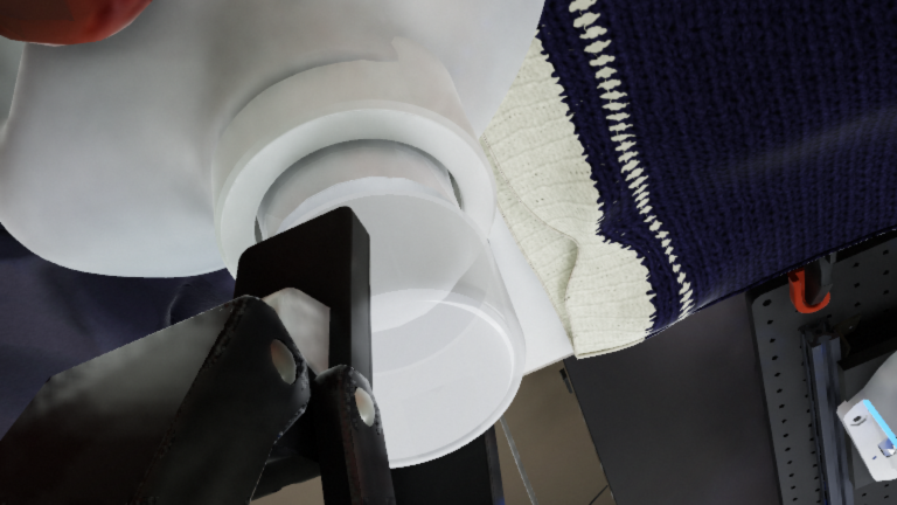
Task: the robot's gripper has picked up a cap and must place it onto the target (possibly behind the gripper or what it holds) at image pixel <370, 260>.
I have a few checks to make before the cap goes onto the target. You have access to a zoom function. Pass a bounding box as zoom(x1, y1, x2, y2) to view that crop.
zoom(150, 90, 530, 470)
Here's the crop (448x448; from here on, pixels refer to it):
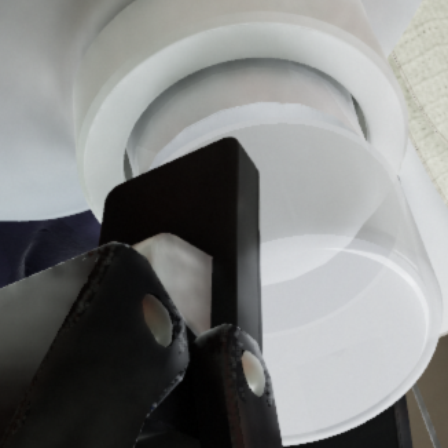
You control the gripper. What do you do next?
Tilt the cap's tail end 3° to the far side, pivoting on its leading end. Then slide it straight on.
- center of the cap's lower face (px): [268, 235]
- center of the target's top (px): [259, 201]
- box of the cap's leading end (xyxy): [122, 115, 405, 338]
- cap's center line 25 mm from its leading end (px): [296, 343]
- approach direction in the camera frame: [-0.22, -0.64, 0.74]
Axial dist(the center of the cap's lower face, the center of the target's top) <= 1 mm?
no
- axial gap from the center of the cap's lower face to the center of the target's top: 8.3 mm
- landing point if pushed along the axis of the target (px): [259, 202]
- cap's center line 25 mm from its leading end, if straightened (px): [297, 350]
